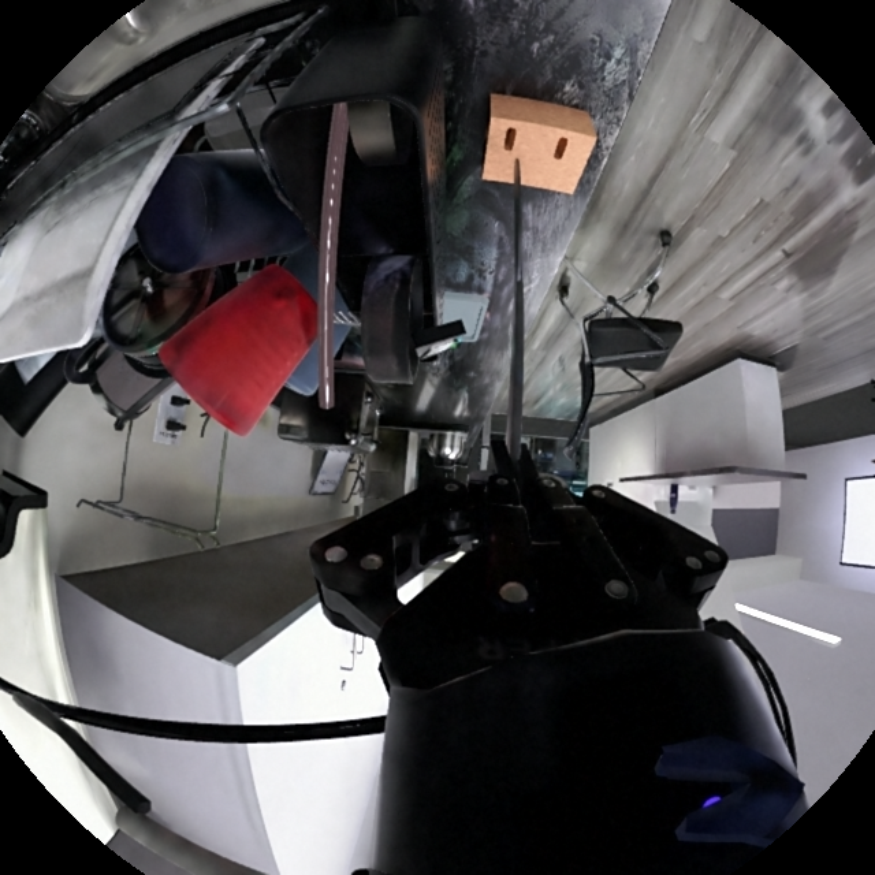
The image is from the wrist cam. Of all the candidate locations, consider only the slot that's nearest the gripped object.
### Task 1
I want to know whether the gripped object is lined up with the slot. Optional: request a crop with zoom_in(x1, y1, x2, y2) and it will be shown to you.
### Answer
zoom_in(430, 80, 570, 220)
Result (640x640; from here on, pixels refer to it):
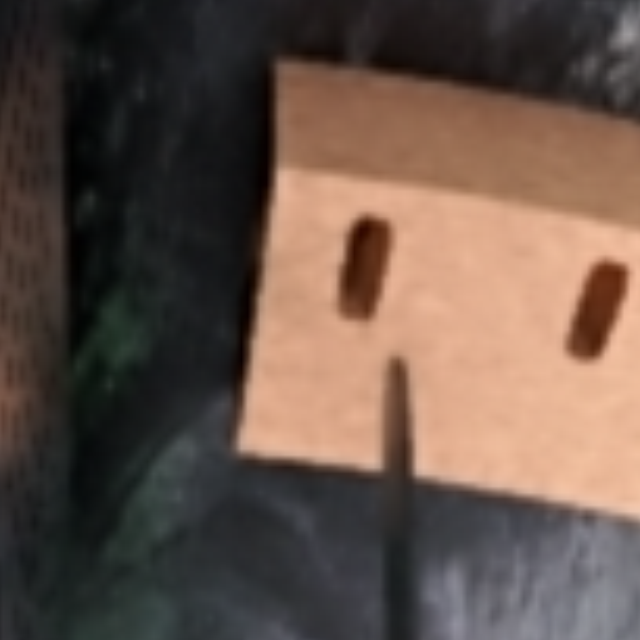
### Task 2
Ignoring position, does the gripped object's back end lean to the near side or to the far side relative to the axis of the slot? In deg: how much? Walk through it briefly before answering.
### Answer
If it were straight, the gripped object would be seen about 38° from end-on
It's seen about 38° from end-on
Its back end leans 38 - 38 = 0°
Final answer: 0 deg
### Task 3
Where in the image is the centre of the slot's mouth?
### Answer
(363, 270)
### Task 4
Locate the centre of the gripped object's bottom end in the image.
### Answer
(392, 369)
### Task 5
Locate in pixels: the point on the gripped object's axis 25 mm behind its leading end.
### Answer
(397, 477)
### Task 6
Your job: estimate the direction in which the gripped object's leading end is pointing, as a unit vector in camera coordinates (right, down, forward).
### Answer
[0.09, -0.99, 0.13]
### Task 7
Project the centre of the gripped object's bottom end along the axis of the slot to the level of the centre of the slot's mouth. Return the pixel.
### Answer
(385, 263)
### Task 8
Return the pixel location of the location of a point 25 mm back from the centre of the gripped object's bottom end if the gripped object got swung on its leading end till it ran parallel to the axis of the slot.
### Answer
(398, 476)
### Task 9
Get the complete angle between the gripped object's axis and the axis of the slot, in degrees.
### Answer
0 deg
